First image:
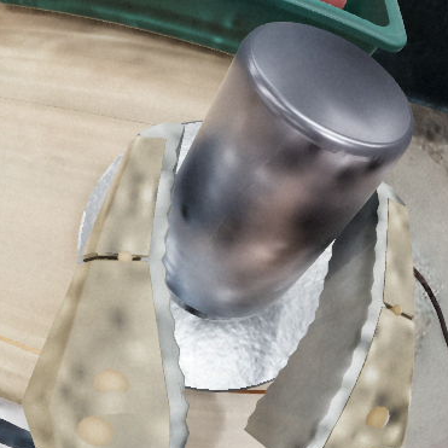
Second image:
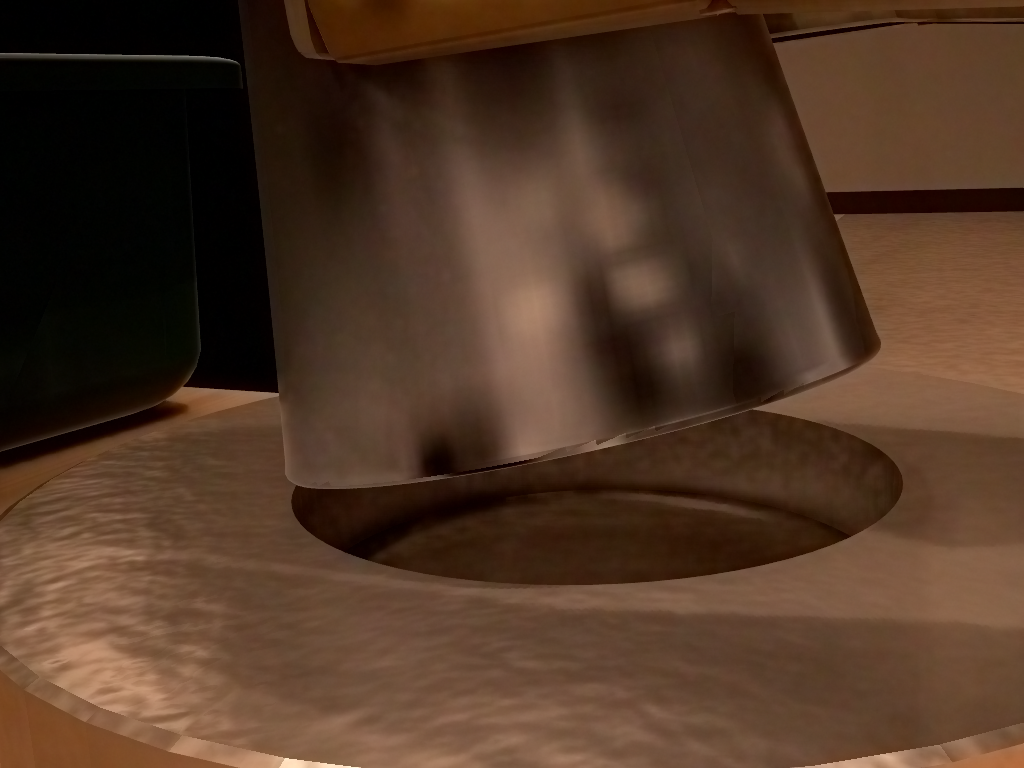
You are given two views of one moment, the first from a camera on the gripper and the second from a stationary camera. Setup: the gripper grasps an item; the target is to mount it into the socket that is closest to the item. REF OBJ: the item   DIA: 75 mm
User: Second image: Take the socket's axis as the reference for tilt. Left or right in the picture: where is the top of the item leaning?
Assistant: Left
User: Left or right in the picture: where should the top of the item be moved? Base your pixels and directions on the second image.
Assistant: Right
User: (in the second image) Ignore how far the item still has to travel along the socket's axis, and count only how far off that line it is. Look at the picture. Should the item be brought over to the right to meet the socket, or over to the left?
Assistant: right
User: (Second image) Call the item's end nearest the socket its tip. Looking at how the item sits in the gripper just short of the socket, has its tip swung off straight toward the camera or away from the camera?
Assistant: Its tip has swung 7° toward the camera.
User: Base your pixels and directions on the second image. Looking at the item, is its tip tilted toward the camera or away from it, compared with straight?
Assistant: toward
